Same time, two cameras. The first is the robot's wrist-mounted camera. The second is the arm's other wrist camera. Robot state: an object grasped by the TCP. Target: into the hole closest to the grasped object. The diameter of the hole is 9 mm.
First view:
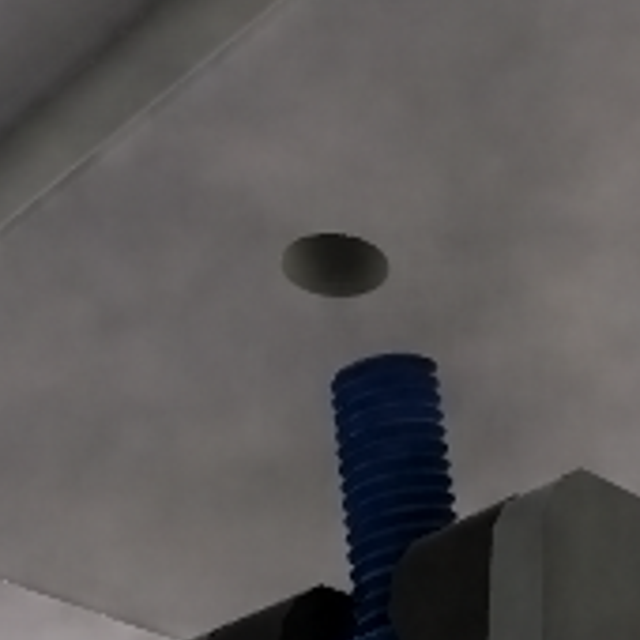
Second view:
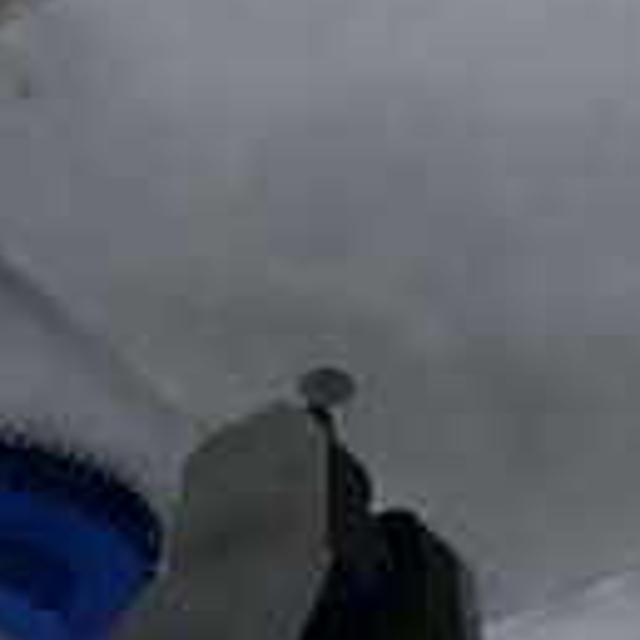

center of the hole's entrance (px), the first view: (334, 267)
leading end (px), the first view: (383, 372)
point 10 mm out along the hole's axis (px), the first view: (323, 371)
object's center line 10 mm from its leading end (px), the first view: (399, 501)
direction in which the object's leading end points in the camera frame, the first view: [-0.15, -0.84, 0.52]
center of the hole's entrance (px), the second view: (324, 388)
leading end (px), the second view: (303, 426)
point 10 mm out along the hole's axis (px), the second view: (322, 439)
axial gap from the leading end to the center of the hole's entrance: 12.3 mm
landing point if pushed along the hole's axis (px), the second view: (307, 363)
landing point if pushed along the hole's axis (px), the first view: (393, 241)

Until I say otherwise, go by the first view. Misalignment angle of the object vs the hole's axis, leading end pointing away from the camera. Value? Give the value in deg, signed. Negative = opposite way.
-10

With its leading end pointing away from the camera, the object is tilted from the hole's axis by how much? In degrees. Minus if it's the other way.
-10

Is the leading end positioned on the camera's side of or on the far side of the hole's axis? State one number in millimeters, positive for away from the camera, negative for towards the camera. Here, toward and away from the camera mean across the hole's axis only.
-4.4

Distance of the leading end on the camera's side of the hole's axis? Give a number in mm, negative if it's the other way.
4.4

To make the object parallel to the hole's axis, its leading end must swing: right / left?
right

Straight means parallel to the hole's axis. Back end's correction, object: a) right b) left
b

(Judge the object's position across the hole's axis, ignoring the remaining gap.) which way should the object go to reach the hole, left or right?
left

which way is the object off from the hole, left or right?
right
